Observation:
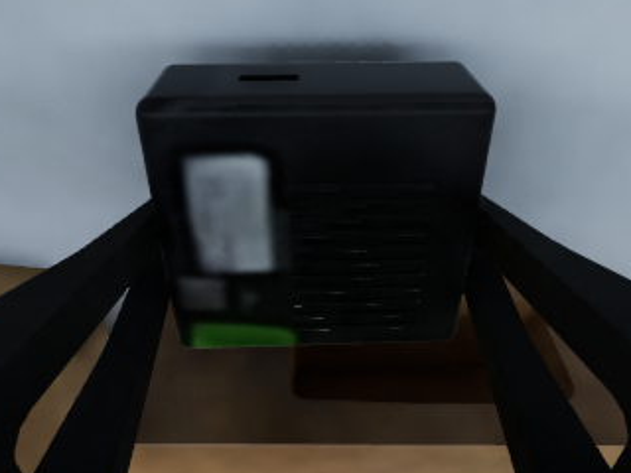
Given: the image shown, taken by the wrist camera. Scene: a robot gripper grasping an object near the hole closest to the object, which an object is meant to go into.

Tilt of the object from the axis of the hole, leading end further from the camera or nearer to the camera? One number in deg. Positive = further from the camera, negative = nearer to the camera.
-4
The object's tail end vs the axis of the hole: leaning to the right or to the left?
Left
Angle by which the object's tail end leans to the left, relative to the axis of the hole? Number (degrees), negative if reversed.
2
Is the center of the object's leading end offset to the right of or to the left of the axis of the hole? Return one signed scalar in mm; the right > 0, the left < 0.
-31
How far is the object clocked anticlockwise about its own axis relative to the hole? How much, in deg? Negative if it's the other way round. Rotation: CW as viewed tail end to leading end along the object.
1
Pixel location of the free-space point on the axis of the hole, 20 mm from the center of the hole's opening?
(434, 303)
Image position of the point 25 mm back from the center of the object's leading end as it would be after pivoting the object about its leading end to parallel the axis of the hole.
(319, 248)
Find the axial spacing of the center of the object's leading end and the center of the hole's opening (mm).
13 mm
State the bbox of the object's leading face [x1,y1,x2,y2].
[179, 277, 454, 352]
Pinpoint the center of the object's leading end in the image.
(317, 311)
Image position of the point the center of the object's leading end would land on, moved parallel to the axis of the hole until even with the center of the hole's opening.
(316, 340)
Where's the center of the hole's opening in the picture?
(424, 346)
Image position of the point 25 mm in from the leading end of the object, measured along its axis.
(317, 242)
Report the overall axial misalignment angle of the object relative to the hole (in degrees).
5°
